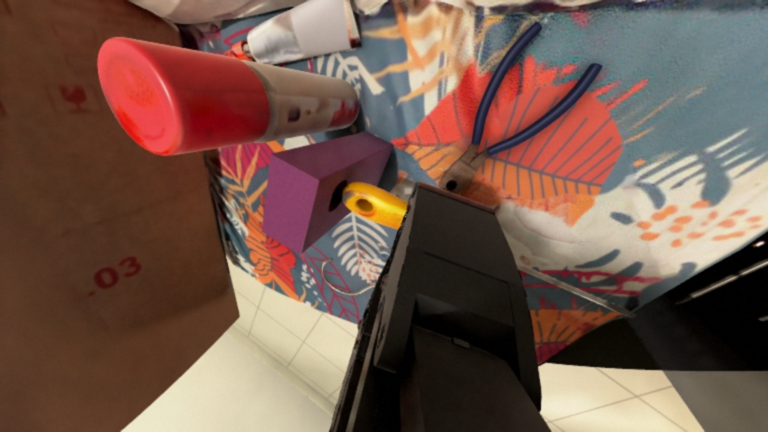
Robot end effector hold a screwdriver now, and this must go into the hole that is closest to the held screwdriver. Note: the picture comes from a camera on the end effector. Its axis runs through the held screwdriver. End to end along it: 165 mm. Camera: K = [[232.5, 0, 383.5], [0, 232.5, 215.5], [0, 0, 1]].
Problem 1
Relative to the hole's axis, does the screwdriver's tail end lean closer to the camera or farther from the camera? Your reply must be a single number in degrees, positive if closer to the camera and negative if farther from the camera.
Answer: 0

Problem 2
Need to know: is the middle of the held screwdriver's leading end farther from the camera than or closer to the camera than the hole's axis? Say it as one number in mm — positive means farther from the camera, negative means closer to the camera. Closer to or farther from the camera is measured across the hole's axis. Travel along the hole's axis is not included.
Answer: 2.8

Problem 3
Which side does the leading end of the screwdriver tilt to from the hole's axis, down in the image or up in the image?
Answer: down

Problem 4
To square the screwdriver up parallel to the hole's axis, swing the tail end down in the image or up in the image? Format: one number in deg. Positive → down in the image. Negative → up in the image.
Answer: 5
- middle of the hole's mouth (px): [338, 196]
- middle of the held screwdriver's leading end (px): [343, 190]
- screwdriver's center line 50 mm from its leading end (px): [422, 225]
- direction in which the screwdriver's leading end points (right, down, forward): [-0.91, -0.40, 0.12]

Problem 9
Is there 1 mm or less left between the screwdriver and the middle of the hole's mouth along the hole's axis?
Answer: yes
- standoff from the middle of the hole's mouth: 0.3 mm
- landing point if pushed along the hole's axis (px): [343, 190]
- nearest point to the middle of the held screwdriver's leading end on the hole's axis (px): [338, 196]
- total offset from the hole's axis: 5.1 mm
